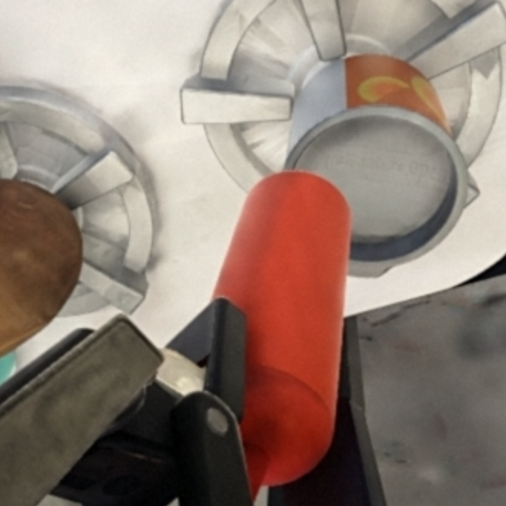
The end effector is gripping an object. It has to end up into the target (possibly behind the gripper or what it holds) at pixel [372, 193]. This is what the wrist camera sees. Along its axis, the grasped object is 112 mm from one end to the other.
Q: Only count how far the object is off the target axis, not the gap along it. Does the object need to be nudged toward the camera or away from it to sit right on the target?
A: Away from it
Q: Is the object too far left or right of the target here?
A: left
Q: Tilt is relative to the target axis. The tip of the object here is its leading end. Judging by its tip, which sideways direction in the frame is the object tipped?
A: Right
